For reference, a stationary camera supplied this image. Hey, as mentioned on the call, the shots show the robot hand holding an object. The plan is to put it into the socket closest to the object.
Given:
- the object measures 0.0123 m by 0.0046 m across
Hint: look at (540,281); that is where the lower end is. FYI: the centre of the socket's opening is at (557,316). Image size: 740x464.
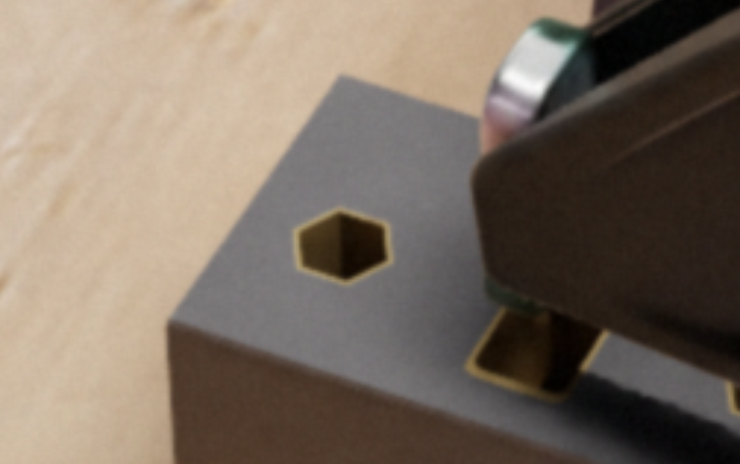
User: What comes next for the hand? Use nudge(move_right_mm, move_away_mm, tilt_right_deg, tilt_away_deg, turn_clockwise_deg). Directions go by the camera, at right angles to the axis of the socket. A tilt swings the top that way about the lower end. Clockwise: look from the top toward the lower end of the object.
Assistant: nudge(1.3, -2.5, 0, 0, -2)
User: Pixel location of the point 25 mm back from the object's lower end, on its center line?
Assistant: (538,57)
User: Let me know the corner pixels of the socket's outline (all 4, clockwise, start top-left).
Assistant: (552,238), (643,268), (562,396), (470,366)
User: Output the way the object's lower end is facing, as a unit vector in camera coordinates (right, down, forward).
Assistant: [-0.01, 0.69, 0.72]
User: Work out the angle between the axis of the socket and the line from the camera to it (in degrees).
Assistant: 44 degrees
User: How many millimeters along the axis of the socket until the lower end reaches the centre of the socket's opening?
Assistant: 1.5 mm
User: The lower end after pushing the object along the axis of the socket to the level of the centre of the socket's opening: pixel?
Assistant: (540,294)
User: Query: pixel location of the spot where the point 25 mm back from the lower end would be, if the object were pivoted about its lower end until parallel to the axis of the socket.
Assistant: (541,55)
